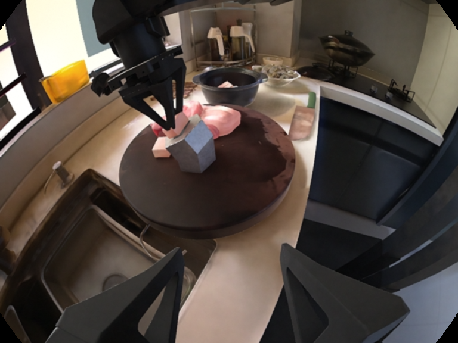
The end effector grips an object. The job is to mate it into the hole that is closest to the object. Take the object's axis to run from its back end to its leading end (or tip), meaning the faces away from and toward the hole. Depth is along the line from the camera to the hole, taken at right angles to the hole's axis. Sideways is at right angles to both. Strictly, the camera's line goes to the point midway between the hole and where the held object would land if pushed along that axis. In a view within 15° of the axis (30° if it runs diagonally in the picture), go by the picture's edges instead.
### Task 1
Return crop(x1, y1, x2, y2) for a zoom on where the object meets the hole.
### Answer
crop(140, 80, 240, 180)
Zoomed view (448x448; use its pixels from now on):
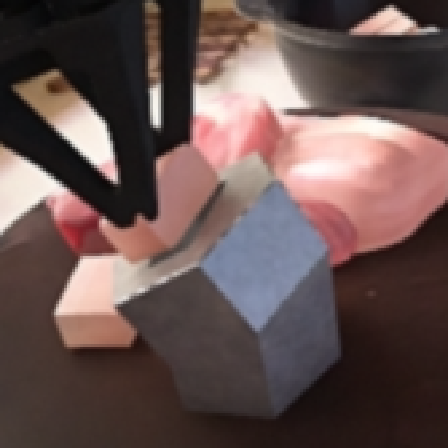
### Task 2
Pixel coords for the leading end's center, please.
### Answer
(177, 223)
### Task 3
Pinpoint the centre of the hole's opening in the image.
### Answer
(186, 222)
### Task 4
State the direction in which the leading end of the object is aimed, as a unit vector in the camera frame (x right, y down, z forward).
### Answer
[0.49, 0.64, 0.59]
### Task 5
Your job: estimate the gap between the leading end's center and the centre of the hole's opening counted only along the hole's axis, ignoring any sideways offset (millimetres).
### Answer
2.1
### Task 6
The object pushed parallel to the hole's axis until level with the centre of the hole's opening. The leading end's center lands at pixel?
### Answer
(181, 227)
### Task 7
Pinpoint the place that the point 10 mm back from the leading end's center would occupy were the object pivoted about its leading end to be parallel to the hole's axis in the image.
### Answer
(158, 201)
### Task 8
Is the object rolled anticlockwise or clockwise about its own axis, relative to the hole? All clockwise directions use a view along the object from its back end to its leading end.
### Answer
Clockwise
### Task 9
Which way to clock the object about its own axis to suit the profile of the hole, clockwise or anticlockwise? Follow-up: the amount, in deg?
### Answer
7.6 deg anticlockwise
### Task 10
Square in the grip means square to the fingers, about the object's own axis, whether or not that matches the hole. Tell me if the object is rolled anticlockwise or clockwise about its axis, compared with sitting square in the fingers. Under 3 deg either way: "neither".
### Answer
Clockwise
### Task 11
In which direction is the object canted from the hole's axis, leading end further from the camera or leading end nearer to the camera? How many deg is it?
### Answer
0.2 deg nearer
